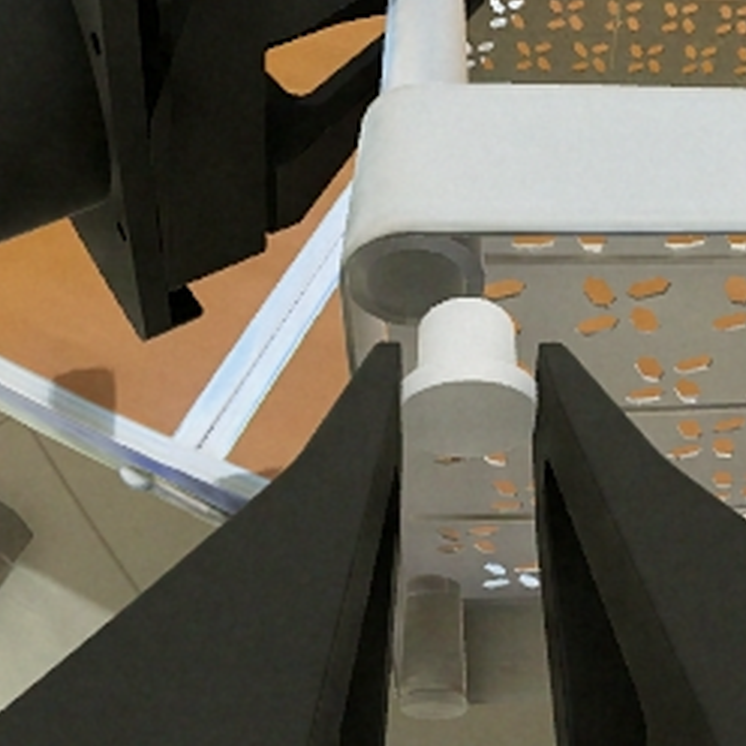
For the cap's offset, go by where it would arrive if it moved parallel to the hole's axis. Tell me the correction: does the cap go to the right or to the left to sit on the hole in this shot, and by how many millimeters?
To the left, 7.0 millimeters
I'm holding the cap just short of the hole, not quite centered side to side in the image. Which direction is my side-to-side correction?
Leftward.
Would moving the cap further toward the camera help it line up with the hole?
Yes
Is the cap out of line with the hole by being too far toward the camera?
No
